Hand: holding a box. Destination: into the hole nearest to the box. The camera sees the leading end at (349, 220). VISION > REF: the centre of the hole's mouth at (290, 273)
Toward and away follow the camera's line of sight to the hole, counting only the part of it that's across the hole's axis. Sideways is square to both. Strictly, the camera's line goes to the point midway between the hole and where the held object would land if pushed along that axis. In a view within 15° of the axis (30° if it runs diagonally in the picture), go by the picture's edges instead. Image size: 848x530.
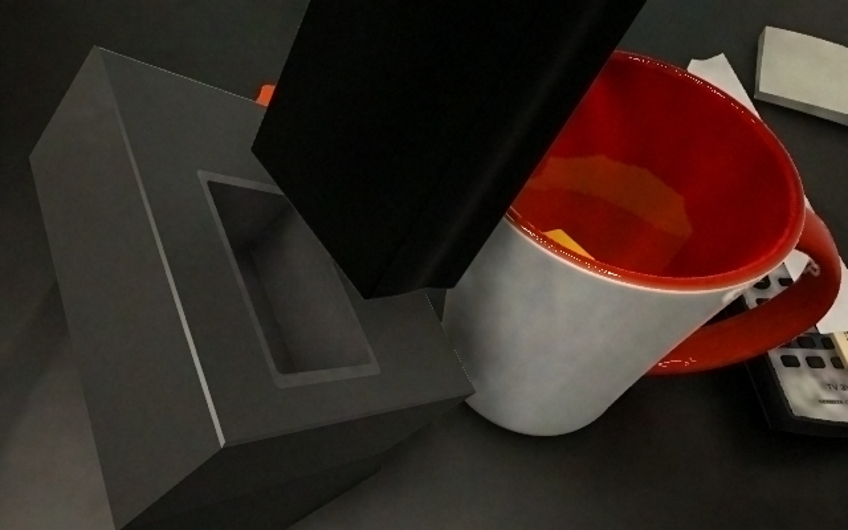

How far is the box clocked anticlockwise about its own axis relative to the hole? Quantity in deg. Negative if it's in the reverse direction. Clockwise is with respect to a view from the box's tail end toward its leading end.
1
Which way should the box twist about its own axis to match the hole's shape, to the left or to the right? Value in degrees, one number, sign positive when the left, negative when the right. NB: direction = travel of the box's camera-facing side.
1
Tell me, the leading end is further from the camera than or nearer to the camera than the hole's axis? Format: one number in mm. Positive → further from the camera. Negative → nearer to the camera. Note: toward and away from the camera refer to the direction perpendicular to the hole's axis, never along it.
3.2
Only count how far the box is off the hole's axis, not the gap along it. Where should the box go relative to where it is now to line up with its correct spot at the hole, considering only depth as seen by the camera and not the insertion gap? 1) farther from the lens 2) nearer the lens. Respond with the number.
2
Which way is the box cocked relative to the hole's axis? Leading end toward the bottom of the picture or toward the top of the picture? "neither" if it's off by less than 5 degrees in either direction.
down
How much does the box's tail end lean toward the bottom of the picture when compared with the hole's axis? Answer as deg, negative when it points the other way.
-16
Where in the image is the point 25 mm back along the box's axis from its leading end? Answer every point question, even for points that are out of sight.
(397, 129)
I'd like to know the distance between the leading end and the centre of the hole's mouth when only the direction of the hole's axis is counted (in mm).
20.3
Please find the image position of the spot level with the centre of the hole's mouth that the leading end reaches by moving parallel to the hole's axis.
(298, 269)
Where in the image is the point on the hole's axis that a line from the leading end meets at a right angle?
(342, 223)
